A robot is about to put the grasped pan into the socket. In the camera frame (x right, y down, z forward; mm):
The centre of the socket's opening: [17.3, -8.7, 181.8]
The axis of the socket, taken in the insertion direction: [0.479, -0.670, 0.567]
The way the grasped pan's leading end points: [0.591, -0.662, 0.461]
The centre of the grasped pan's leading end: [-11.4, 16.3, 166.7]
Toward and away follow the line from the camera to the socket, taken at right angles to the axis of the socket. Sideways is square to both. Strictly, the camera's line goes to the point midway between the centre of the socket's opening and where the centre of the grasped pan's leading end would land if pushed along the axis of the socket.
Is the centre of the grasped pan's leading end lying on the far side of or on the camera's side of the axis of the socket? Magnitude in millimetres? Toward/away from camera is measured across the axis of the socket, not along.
8.2 mm to the far side

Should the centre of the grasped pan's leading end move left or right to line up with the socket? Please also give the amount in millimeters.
9.1 mm right

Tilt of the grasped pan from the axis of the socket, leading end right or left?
right

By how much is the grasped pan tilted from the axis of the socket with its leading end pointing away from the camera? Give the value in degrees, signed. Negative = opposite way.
-7
